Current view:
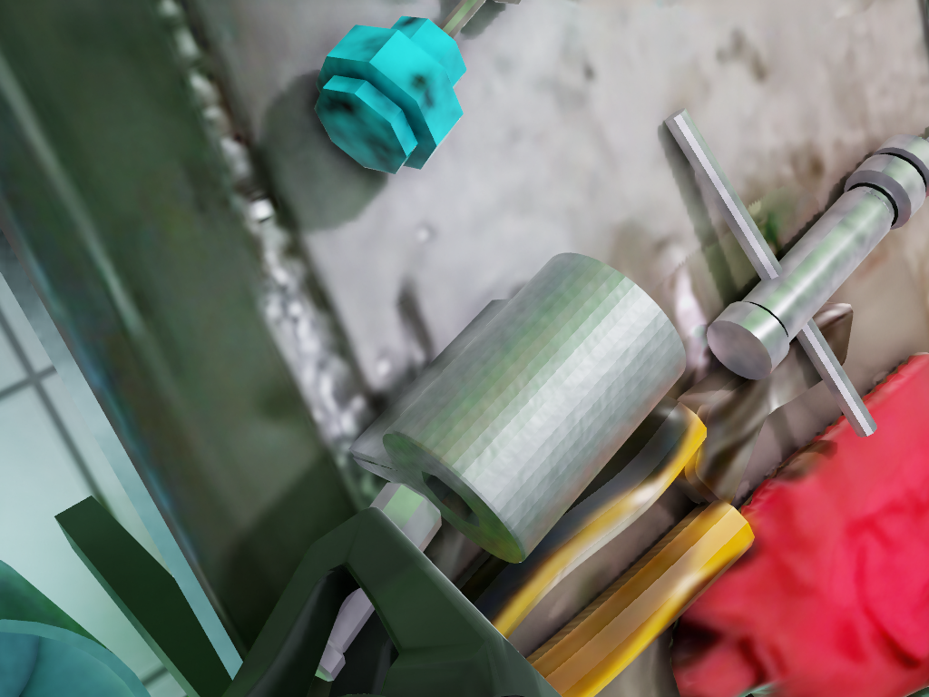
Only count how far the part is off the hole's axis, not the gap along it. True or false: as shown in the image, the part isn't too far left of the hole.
False

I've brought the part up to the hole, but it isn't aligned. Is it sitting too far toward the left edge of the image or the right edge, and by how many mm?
The left edge, 4.3 mm

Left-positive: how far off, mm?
4.3 mm

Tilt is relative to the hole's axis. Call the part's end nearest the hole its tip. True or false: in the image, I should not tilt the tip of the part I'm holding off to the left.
True

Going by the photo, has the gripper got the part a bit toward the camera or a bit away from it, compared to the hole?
A bit toward the camera, 4.2 mm.

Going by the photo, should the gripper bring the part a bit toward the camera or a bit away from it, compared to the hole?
A bit away from the camera, 4.2 mm.

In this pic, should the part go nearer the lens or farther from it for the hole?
Farther

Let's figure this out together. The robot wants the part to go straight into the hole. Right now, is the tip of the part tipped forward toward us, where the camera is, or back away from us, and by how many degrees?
Back away from us, 6.3 degrees.
